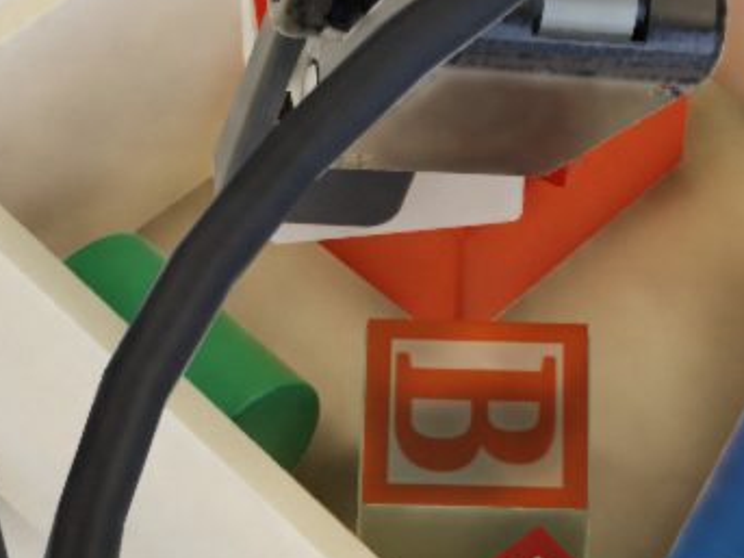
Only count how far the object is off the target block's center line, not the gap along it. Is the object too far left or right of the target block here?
left
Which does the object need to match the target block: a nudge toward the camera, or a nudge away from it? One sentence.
It needs a nudge toward the camera.
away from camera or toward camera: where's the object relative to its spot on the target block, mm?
away from camera, 3.0 mm
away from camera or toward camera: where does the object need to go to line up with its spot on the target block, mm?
toward camera, 3.0 mm
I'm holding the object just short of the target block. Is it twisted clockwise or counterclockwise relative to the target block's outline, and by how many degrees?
Counterclockwise, 8 degrees.
